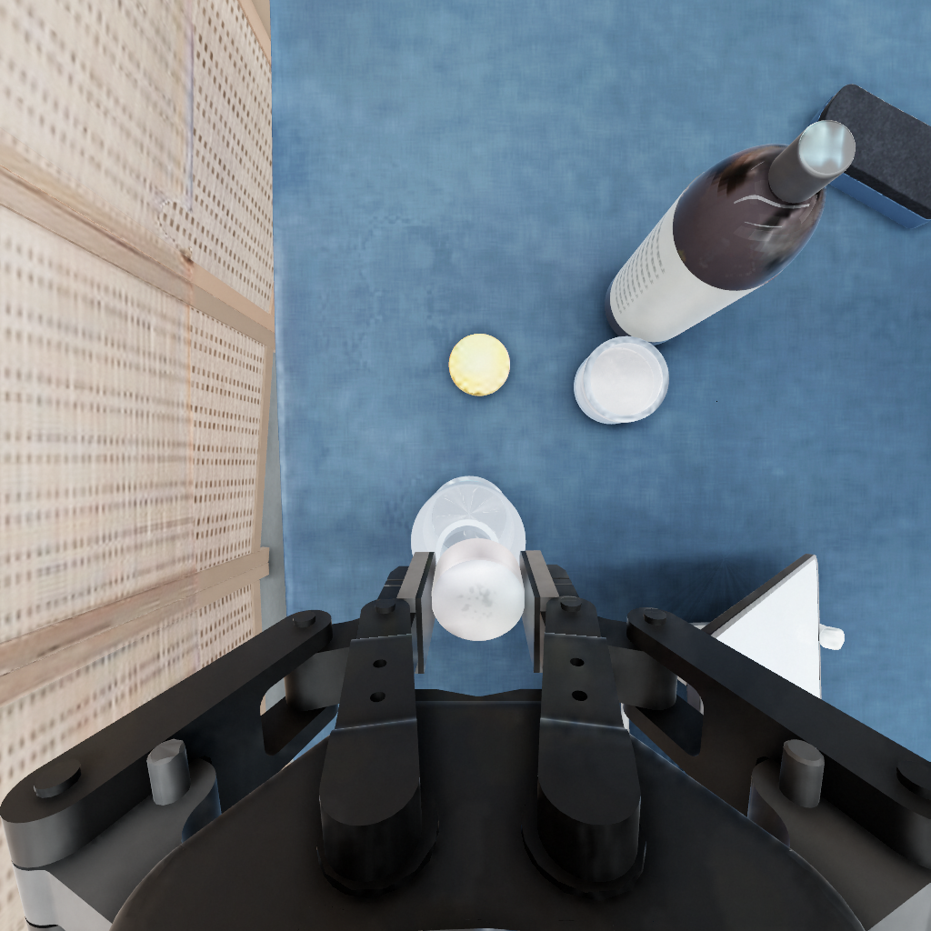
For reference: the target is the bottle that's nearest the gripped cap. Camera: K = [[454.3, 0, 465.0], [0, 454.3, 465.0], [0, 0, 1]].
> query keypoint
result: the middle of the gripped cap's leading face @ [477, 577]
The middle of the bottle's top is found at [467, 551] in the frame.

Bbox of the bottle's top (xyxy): [435, 519, 500, 584]
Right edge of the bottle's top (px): [500, 551]
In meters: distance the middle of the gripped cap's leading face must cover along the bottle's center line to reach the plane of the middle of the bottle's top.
Can't tell exactly when looking along the axis: about 0.0540 to 0.0770 m. A side view would settle it.
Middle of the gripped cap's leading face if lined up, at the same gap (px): [466, 587]
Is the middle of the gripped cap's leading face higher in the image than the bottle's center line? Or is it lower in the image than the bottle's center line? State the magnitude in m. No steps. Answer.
Higher, 0.0036 m
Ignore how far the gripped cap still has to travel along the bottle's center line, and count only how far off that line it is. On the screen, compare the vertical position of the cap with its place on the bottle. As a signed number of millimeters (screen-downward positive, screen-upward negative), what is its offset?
-3.6 mm
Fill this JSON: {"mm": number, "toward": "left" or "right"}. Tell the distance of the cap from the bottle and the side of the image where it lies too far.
{"mm": 3.8, "toward": "right"}
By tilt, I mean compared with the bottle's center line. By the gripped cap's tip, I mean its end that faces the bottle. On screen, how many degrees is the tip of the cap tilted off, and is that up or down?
15°, up
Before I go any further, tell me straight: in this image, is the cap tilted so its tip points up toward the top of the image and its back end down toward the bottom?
Yes
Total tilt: 15°
